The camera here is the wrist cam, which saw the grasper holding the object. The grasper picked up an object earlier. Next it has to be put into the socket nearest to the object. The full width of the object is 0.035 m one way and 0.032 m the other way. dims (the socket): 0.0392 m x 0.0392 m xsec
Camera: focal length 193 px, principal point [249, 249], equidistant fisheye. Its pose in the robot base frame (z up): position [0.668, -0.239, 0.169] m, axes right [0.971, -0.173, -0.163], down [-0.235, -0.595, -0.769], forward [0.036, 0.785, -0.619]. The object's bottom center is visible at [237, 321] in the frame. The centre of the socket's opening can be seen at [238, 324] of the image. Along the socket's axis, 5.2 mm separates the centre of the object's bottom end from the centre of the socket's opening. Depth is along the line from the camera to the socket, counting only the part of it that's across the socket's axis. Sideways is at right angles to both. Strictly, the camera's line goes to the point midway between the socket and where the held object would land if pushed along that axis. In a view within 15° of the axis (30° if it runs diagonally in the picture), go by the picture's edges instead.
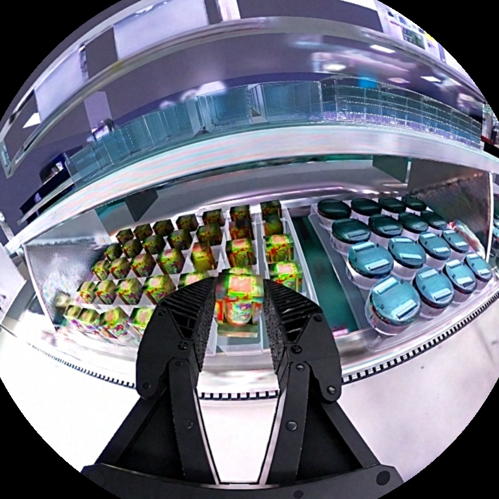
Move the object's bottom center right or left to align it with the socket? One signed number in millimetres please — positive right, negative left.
-0.7
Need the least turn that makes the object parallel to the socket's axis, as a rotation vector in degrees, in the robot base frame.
[-2, -14, 0]
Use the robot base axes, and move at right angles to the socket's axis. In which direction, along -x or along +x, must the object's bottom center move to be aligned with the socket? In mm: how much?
-x, 0.6 mm
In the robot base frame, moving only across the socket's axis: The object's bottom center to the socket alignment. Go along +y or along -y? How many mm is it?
-y, 0.5 mm
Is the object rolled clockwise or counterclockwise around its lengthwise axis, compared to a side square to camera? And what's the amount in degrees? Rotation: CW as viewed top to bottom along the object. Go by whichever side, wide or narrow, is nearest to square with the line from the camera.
counterclockwise, 1 deg
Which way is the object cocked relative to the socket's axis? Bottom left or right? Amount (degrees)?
left, 13 deg
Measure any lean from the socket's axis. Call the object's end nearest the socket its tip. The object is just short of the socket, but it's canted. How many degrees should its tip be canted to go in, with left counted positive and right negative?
-13°
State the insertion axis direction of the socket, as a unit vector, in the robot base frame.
[0.00, 0.00, -1.00]
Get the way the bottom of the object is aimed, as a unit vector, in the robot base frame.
[-0.24, 0.04, -0.97]
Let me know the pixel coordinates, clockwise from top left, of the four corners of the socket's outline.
[218, 308], [259, 304], [261, 343], [214, 345]
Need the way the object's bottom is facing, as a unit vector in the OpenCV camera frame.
[-0.08, 0.78, 0.62]
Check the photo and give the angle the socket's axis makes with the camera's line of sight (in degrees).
31 deg
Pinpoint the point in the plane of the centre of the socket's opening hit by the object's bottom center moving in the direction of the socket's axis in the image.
[238, 324]
